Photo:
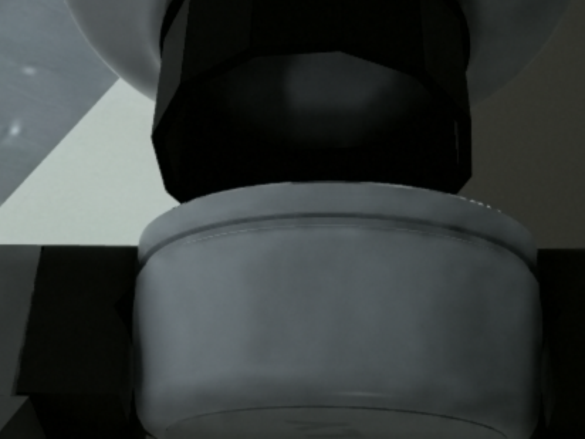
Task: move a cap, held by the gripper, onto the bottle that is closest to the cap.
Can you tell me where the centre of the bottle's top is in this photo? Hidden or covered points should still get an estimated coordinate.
[312, 156]

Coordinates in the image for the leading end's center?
[336, 250]

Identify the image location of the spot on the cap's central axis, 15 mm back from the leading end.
[335, 400]

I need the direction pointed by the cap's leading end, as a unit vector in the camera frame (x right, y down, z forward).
[0.03, -0.88, 0.47]

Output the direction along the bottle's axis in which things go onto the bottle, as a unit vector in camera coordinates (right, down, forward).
[0.04, -0.69, 0.73]

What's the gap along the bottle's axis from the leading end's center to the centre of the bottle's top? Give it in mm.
10.3 mm

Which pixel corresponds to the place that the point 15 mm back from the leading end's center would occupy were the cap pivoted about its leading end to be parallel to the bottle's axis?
[336, 381]

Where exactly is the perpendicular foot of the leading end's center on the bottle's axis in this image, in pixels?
[311, 233]

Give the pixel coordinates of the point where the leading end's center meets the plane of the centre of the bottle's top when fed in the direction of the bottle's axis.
[335, 173]

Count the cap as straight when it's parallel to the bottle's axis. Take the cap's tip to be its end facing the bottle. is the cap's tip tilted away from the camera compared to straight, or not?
no

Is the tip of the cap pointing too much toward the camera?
Yes

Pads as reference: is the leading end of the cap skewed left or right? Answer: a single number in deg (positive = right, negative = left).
0

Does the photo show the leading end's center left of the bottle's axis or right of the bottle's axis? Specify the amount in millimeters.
right, 2.5 mm

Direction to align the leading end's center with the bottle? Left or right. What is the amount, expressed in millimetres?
left, 2.5 mm

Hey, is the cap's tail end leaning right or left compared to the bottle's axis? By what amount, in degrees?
0°

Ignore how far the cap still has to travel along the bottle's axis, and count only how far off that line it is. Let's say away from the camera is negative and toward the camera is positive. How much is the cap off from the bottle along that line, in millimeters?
-2.7 mm

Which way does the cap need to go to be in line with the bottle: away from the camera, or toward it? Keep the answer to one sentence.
It needs to go toward the camera.

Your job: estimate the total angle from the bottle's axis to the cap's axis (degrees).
19°
